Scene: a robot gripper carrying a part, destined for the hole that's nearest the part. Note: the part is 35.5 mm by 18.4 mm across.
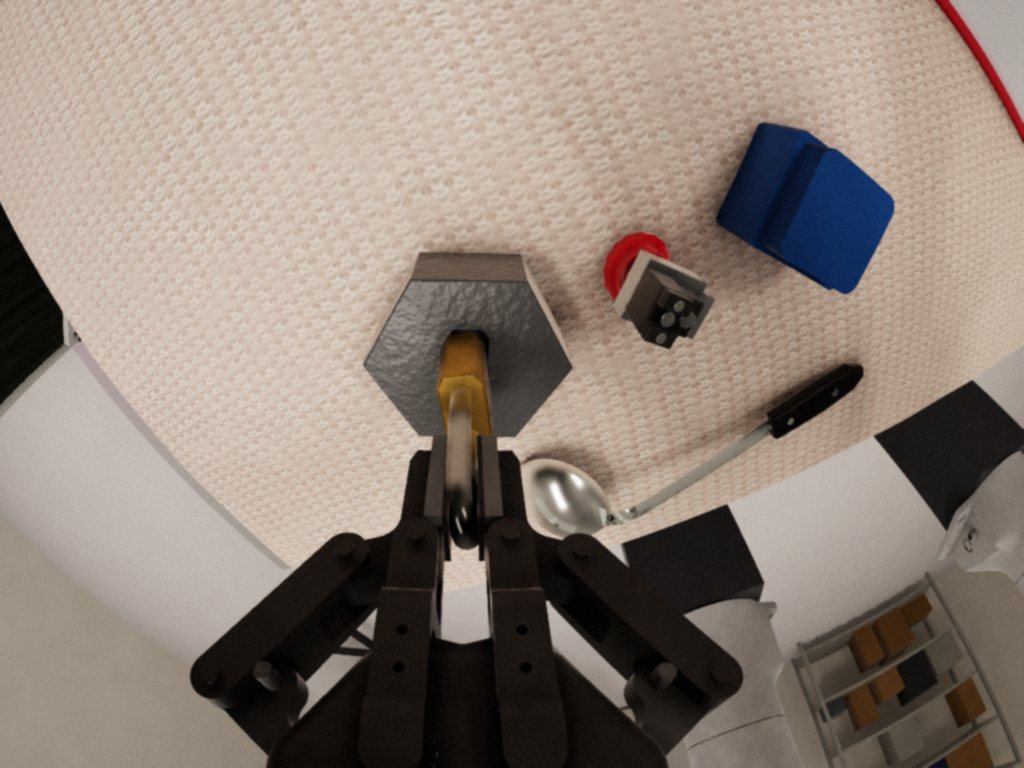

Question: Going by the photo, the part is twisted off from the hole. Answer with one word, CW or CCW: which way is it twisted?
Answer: CCW

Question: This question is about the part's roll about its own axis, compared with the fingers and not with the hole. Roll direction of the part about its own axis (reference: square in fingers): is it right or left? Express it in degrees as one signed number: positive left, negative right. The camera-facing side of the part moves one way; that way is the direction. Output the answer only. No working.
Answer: 8

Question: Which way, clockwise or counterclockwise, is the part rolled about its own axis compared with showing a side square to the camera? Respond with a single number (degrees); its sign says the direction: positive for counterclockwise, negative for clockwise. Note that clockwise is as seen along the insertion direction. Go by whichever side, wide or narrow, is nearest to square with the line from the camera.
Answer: 10

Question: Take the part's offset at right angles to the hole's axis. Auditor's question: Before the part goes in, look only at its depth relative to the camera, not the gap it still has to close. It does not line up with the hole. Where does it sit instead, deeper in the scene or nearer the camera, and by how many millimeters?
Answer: Nearer the camera, 1.5 mm

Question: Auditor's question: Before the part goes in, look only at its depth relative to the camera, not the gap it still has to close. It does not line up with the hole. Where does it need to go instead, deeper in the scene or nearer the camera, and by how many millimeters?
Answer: Deeper in the scene, 1.5 mm

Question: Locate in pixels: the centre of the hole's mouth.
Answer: [467, 367]

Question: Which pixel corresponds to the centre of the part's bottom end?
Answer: [466, 368]

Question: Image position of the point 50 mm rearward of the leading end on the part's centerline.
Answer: [464, 446]

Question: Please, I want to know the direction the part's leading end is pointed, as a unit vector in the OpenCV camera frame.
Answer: [-0.07, -0.57, 0.82]

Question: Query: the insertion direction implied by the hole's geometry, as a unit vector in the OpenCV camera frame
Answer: [-0.06, -0.56, 0.83]

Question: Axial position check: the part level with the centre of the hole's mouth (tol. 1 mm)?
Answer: no

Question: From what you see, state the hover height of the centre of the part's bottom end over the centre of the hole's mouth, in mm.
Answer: 3.7 mm

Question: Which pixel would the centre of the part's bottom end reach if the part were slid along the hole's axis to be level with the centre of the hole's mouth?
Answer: [466, 364]

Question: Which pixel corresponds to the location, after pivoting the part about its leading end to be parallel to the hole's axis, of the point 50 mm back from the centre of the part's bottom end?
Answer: [464, 444]
